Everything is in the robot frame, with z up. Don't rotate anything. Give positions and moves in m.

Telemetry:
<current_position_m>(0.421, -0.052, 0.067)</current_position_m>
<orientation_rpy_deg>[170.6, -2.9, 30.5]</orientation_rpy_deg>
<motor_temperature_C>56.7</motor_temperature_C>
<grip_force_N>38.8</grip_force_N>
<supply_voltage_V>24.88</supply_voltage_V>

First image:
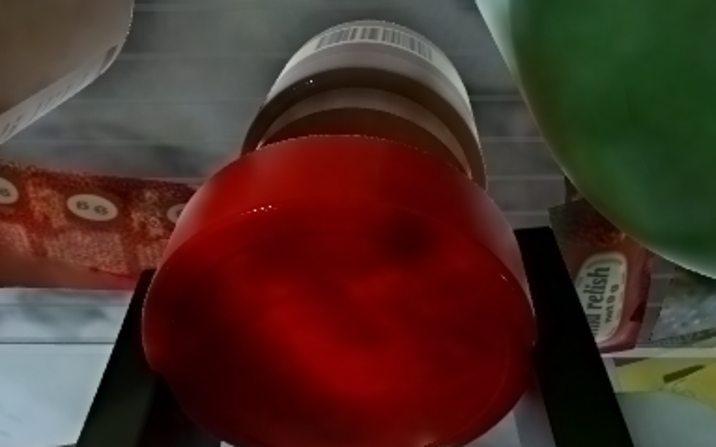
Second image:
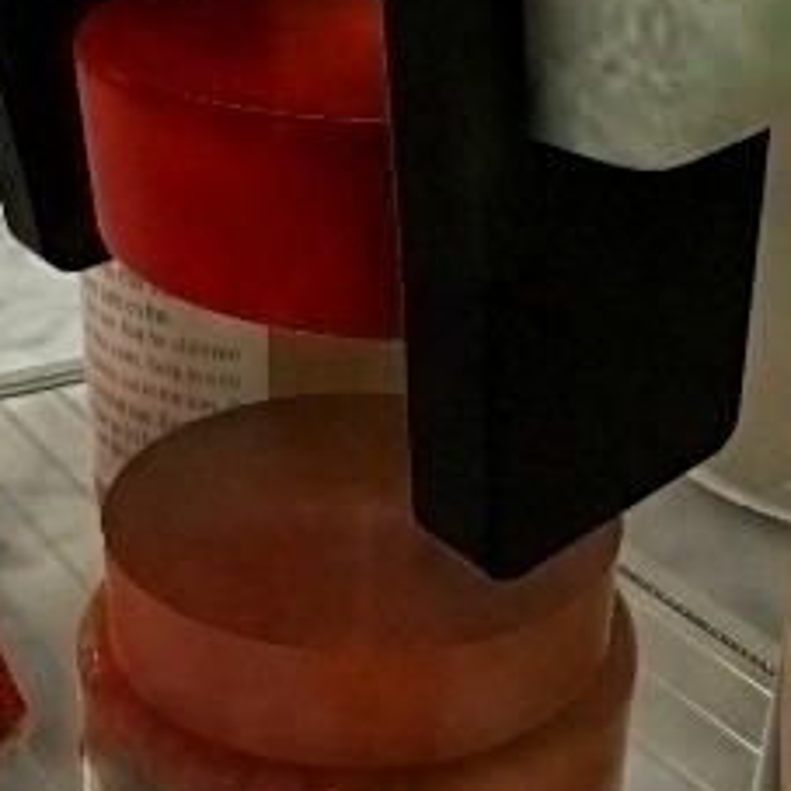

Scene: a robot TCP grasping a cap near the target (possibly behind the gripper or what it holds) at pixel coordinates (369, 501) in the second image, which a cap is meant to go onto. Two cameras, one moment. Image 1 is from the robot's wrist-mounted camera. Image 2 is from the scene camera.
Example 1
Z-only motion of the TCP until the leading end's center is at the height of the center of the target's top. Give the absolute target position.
(0.421, -0.052, 0.043)
